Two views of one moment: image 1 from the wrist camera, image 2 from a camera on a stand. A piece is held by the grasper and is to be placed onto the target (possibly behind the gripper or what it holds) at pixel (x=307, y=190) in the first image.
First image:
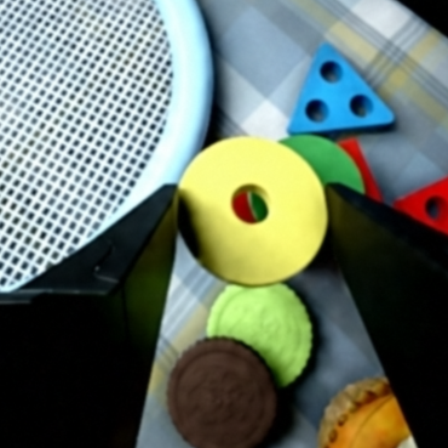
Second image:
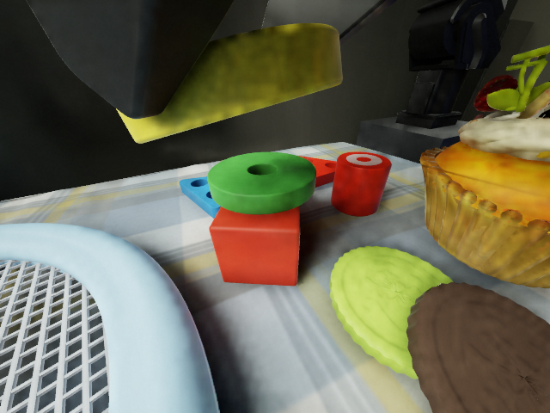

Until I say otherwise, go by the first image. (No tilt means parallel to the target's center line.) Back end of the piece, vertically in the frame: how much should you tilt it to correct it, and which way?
14°, down
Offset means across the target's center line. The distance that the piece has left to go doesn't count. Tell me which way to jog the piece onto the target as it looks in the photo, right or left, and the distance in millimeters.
Right, 25.3 millimeters
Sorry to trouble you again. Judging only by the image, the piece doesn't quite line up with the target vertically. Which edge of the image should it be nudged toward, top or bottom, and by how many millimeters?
Top, 8.8 mm
